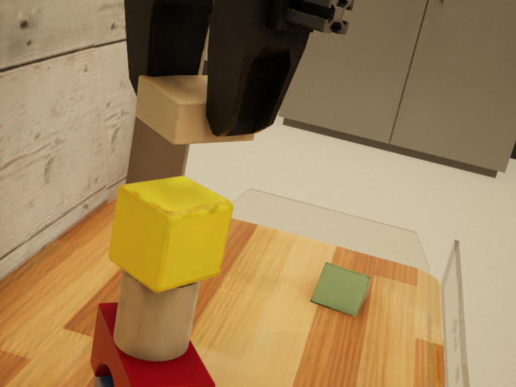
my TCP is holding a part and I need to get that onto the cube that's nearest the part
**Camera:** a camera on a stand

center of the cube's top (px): (177,192)
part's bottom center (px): (193,128)
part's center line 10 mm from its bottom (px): (197,99)
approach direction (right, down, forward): [-0.20, 0.92, 0.34]
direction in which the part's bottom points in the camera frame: [-0.15, 0.92, 0.37]
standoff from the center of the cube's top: 24.0 mm
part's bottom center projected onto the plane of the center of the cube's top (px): (182,195)

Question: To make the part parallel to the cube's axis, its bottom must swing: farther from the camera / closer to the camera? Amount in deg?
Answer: closer, 1°

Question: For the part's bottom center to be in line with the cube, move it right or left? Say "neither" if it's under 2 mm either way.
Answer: neither

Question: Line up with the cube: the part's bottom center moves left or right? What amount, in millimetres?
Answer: left, 1.6 mm

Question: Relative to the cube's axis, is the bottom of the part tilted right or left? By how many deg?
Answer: right, 3°

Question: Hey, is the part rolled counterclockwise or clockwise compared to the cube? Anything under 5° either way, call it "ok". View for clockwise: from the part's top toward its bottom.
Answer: clockwise

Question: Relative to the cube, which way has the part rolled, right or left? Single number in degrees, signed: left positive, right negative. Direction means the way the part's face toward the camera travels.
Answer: 13

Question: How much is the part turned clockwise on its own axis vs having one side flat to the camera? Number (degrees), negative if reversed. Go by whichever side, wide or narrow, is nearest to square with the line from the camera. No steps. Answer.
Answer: -30

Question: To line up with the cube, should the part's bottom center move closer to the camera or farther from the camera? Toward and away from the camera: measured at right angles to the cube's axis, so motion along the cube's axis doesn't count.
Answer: farther

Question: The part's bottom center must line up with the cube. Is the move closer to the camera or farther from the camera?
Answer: farther

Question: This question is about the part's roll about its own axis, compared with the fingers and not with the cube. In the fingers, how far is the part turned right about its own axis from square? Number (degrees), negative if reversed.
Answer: -11
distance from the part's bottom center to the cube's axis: 2.7 mm
